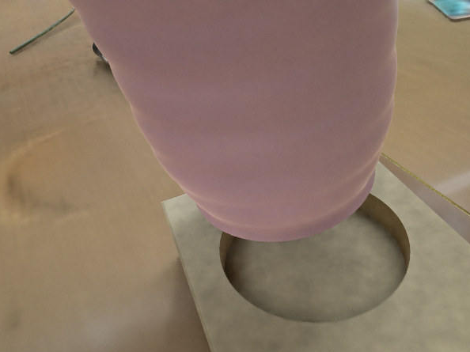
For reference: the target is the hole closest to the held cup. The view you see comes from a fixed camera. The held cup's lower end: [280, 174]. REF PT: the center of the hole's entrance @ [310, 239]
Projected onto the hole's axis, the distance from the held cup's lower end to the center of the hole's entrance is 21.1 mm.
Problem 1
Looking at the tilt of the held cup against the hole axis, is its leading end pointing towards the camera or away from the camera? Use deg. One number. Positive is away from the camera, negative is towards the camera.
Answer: 3

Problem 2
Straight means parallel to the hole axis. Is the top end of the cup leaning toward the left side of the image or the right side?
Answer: Left side

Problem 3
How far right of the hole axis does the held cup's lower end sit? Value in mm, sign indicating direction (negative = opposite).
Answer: -8.7

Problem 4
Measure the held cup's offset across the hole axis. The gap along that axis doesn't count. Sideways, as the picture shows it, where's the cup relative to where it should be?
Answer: Too far left

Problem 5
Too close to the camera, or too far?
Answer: Too far.

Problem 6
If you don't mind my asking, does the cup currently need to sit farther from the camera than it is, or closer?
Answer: closer

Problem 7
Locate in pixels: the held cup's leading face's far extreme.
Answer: [279, 123]

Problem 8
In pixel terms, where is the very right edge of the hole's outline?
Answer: [407, 235]

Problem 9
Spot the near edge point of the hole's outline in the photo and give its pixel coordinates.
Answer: [318, 322]

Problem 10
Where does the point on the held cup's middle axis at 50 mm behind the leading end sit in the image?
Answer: [255, 30]

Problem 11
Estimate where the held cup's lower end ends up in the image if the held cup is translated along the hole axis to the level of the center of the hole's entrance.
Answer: [284, 219]
